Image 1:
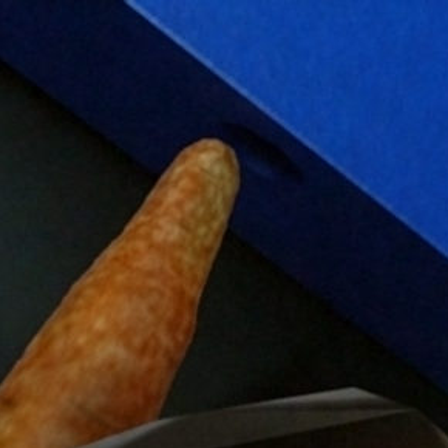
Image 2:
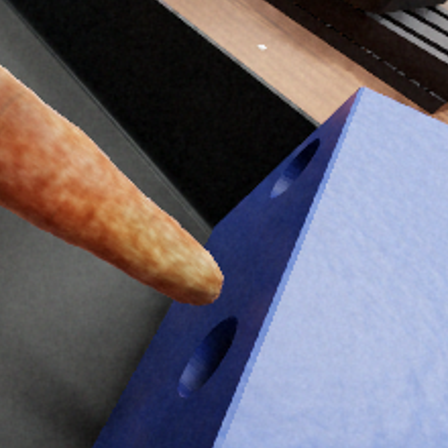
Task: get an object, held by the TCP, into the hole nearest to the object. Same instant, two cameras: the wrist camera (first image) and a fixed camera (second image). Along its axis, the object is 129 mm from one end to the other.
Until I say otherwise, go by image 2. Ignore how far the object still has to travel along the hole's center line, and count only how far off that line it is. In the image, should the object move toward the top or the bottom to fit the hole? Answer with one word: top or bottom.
bottom

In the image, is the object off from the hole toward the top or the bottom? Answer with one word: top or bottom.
top

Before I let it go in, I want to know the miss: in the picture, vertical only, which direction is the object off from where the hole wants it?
Up

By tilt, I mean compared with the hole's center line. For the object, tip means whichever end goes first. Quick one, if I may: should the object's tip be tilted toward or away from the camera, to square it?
Toward

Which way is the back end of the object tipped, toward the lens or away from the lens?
Toward the lens

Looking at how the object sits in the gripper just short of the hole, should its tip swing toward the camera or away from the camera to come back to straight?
Its tip should swing 7° toward the camera.
